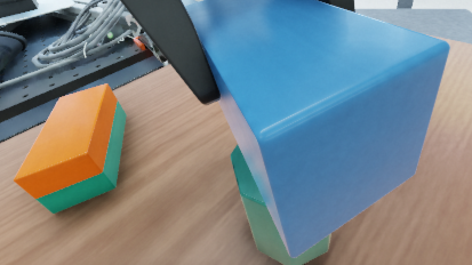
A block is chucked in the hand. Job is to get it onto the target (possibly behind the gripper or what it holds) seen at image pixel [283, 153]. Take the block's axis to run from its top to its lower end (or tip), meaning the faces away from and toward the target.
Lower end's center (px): [280, 113]
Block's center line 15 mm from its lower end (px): [271, 70]
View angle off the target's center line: 36°
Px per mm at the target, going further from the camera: 2.6
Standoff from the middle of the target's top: 21.1 mm
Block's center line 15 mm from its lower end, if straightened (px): [275, 70]
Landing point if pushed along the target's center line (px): [284, 160]
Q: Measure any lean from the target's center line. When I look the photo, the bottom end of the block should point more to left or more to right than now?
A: left
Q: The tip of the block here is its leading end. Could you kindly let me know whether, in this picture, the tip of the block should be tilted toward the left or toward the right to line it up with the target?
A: The tip should be tilted toward the left.
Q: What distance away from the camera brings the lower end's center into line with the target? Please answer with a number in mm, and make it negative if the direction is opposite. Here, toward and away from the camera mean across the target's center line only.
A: 2.7
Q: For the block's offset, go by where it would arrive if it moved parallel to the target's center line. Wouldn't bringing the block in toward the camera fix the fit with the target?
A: No
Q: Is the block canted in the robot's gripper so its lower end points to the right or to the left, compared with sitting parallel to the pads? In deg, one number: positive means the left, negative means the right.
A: 0
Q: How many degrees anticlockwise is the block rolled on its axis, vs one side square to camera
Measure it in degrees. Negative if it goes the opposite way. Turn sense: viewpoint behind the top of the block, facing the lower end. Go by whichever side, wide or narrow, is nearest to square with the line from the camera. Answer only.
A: 21
